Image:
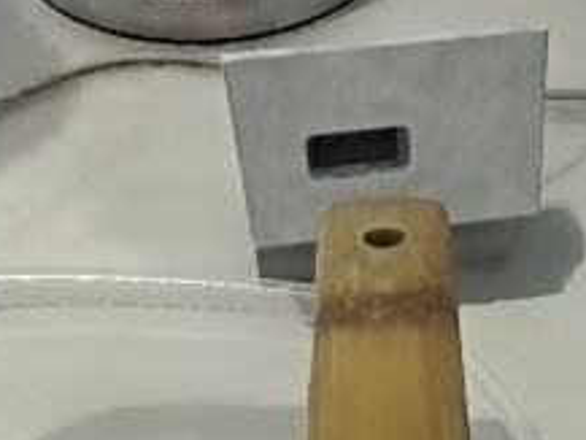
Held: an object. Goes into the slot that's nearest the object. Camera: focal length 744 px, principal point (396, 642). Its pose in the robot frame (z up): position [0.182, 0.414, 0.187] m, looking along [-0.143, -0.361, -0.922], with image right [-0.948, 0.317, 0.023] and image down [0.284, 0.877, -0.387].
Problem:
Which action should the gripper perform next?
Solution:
Swing the object's rear end 9 deg right and 12 deg toward the top of the picture, pivoting on its leading end. Move the object 3.6 mm right and 2.2 mm toward the top of the picture. Then push it straight in.

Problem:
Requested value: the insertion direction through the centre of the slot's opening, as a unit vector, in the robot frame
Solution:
[-0.11, -0.89, -0.43]

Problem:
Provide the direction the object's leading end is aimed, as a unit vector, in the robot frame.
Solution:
[-0.30, -0.92, -0.24]

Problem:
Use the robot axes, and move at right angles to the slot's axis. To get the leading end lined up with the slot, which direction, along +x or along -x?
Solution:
-x

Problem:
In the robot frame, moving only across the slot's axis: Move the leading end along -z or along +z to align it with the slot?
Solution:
+z
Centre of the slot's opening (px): (358, 153)
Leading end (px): (383, 213)
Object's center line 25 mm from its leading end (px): (384, 275)
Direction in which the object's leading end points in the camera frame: [-0.02, -0.80, 0.60]

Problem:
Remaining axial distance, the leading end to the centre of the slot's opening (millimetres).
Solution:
Unclear from nearly end-on: about 38 to 62 mm. A side view would help.
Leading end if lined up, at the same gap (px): (401, 200)
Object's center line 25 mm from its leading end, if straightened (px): (408, 244)
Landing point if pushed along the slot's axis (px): (345, 164)
